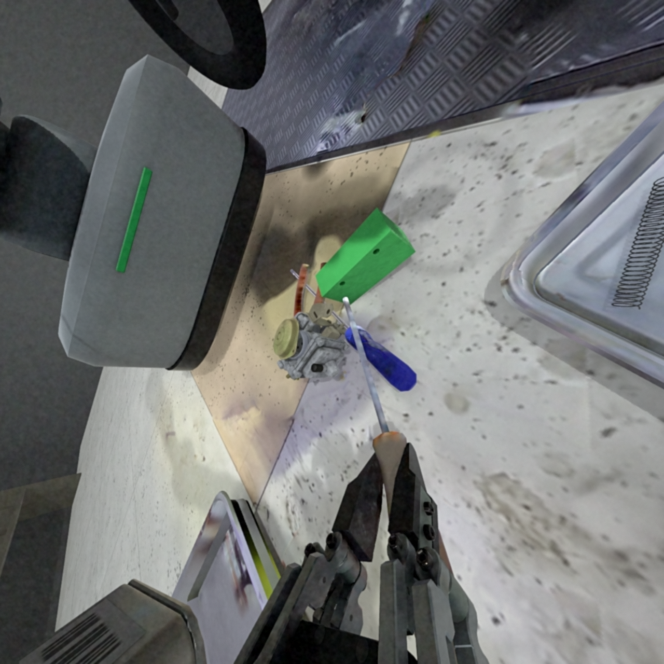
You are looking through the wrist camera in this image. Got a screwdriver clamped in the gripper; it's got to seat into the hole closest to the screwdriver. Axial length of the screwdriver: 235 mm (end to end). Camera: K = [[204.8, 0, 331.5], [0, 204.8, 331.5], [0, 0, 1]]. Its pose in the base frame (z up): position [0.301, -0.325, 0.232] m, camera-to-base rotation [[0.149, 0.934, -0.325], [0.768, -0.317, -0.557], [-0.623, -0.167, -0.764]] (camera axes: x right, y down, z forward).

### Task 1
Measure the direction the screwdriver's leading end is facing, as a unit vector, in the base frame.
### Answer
[-0.97, -0.17, -0.16]

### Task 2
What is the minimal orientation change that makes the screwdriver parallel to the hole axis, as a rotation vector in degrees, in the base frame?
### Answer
[-2, 9, 0]

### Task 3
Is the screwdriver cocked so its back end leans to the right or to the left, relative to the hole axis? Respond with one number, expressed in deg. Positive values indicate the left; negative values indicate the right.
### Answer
3.7

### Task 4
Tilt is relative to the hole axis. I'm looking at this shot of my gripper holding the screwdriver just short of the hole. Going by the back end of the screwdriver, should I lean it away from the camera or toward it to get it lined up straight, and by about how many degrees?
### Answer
Away from the camera, 8.6°

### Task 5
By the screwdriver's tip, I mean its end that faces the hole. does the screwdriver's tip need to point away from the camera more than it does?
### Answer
no

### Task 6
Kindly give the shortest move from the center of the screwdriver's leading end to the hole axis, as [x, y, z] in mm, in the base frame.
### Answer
[0.1, -0.9, -9.0]

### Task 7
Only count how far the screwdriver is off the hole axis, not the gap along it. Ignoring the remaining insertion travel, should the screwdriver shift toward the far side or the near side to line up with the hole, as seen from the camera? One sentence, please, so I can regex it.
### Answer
It should shift toward the far side.

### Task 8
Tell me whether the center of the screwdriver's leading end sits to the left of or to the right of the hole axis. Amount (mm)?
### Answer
Left, 3 mm

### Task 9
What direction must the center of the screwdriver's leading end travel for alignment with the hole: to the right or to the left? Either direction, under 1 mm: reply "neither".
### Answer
Right

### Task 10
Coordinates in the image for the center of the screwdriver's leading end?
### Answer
(345, 298)

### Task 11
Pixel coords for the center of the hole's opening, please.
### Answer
(342, 283)

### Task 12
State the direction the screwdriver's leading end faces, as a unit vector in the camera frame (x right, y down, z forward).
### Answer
[-0.17, -0.83, 0.53]

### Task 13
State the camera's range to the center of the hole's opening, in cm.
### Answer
24.8 cm

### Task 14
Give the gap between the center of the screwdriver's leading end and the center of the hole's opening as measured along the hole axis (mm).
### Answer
26 mm

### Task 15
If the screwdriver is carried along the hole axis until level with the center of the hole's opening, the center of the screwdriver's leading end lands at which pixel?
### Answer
(338, 280)

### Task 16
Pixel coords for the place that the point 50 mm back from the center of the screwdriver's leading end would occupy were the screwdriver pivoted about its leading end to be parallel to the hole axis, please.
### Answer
(360, 338)

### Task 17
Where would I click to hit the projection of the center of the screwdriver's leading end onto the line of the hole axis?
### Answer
(349, 301)
